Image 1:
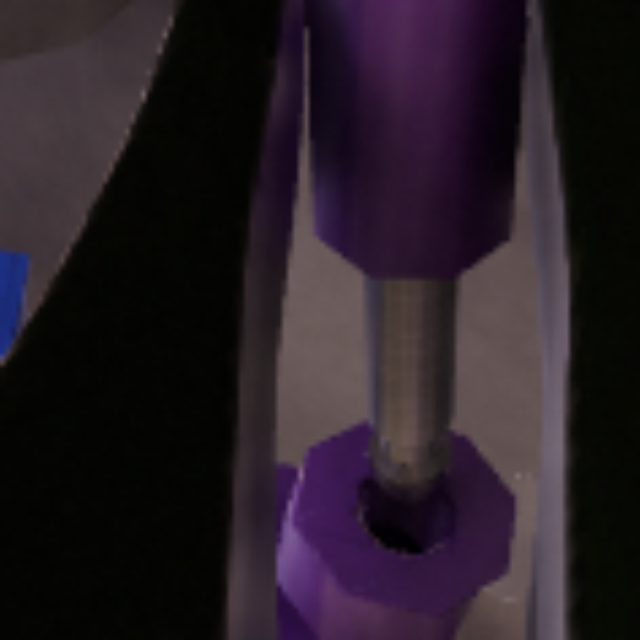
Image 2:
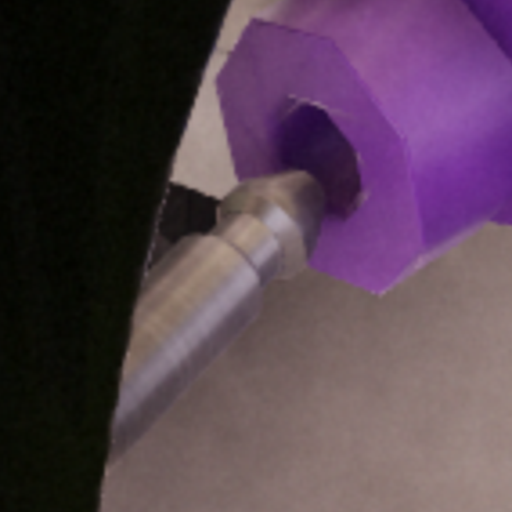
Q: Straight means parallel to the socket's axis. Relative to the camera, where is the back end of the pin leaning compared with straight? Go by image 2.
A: Toward the camera
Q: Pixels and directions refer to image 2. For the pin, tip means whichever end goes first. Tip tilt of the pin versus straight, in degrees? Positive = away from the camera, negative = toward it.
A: +9°
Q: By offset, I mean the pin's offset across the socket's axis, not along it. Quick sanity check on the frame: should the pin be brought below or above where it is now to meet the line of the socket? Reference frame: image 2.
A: Above
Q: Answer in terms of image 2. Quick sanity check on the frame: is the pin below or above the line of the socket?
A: Below
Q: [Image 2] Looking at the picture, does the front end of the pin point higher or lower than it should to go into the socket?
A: higher
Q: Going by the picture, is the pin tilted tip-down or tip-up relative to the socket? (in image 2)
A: tip-up
